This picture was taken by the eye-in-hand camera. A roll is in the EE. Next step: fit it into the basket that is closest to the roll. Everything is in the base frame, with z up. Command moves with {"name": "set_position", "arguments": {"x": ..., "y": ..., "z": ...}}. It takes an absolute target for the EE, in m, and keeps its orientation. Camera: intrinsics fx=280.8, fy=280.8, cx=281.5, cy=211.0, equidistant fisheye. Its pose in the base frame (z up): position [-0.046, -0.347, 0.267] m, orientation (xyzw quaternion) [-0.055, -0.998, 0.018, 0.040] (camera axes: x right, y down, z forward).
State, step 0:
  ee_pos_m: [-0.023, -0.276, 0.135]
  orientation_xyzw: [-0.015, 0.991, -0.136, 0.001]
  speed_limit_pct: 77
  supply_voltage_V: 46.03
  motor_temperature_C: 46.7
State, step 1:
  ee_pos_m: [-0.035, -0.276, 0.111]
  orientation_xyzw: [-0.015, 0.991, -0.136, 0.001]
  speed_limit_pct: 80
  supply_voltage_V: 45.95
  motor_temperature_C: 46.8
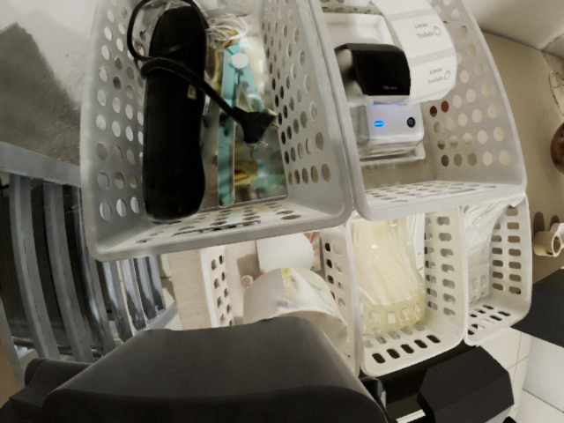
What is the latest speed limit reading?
80%
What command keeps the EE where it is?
{"name": "set_position", "arguments": {"x": -0.035, "y": -0.276, "z": 0.111}}
